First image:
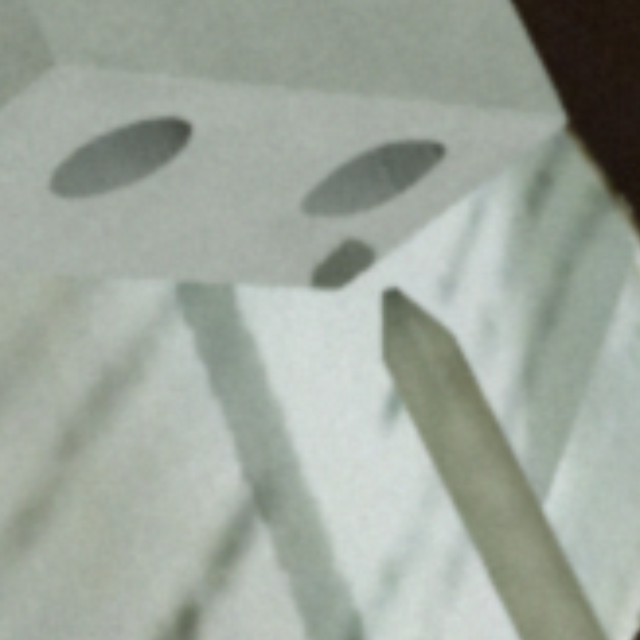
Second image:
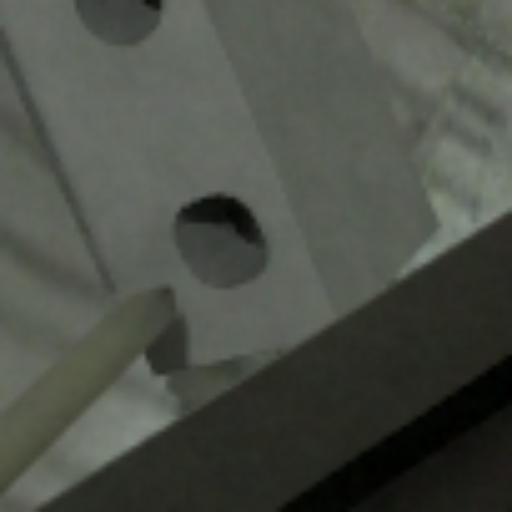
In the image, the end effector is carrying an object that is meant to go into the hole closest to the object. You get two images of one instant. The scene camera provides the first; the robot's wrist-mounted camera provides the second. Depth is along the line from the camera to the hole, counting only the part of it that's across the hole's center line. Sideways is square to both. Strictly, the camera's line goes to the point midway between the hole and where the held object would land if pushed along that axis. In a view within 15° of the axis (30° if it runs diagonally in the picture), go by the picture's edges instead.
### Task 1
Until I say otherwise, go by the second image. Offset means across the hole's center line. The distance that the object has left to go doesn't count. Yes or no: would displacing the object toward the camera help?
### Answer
Yes

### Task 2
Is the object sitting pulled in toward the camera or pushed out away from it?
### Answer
Pushed out away from the camera, 4.3 mm.

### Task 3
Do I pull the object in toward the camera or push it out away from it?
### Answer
Pull it in toward the camera, 4.3 mm.
